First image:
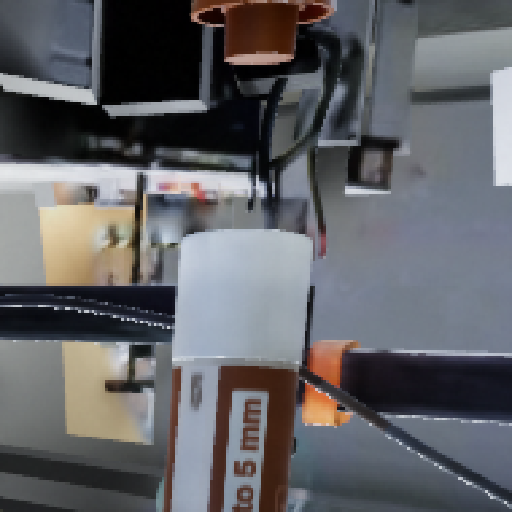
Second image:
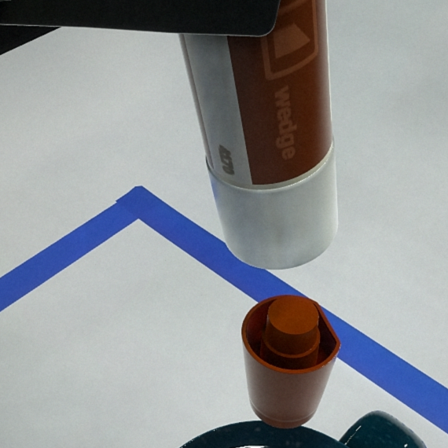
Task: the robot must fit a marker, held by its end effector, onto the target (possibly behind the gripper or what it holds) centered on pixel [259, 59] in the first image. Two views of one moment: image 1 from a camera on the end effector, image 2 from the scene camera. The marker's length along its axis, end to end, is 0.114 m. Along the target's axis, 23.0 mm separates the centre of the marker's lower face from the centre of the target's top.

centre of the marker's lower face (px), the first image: [246, 240]
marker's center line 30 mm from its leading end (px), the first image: [227, 461]
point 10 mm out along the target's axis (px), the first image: [253, 140]
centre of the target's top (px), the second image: [293, 314]
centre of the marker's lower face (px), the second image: [279, 226]
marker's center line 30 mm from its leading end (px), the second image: [256, 61]
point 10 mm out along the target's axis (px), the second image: [297, 277]
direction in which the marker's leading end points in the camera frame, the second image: [0.20, 0.63, 0.75]
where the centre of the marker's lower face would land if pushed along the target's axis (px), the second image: [272, 319]
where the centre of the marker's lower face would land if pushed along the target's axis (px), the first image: [259, 54]
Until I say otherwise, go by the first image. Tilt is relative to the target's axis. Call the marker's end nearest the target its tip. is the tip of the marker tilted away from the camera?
yes
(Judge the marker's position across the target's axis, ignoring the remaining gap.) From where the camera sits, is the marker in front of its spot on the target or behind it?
in front
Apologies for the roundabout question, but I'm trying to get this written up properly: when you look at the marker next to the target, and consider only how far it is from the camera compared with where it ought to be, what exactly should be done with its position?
Move it farther from the camera
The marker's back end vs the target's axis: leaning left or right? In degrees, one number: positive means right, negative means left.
-1
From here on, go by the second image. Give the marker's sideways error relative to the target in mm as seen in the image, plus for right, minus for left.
-3.7 mm
